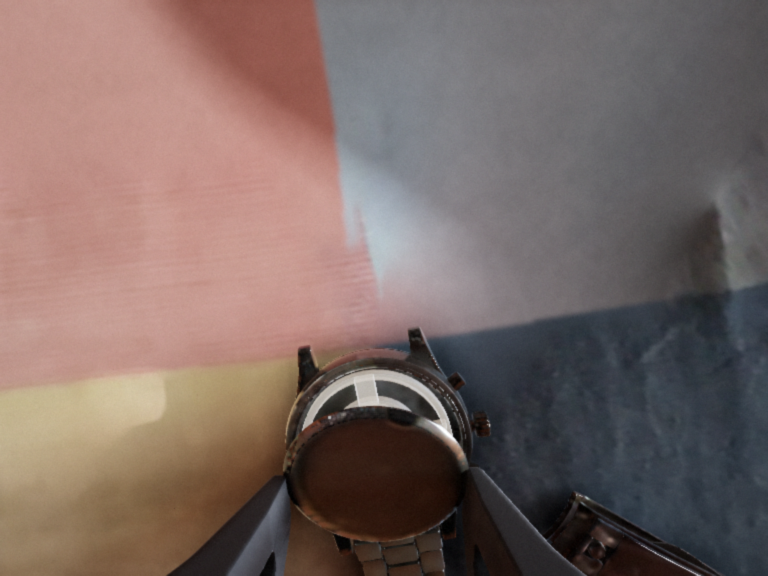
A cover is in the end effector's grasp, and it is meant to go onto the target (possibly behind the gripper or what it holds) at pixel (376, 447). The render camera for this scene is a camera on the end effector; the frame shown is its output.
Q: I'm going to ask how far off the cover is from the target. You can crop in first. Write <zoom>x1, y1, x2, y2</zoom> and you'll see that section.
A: <zoom>180, 236, 520, 576</zoom>
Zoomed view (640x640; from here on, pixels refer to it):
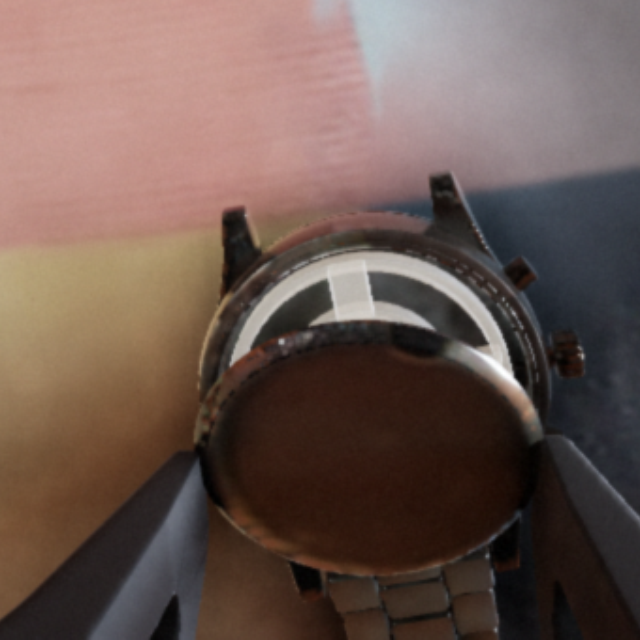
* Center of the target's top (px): (370, 398)
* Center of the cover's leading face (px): (369, 450)
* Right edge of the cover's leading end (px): (541, 456)
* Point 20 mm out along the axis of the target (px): (367, 488)
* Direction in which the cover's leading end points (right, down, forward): [0.02, -0.46, 0.89]
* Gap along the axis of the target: 11 mm
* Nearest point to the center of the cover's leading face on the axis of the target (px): (368, 442)
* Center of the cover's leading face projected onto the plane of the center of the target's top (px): (370, 405)
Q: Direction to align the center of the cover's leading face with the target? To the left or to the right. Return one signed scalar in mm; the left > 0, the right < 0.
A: 0
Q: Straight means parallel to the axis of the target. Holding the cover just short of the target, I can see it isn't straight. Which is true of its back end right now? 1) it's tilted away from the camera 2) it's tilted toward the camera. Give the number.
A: 1
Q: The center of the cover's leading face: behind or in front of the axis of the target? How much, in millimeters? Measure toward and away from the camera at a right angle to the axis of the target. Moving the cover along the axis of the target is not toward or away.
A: Behind, 1 mm
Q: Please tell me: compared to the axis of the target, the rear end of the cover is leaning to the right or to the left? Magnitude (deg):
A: Left, 0.3 degrees
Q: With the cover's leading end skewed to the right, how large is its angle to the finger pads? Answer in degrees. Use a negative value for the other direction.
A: 0.0
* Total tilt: 18.3 degrees
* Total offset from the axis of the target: 1 mm
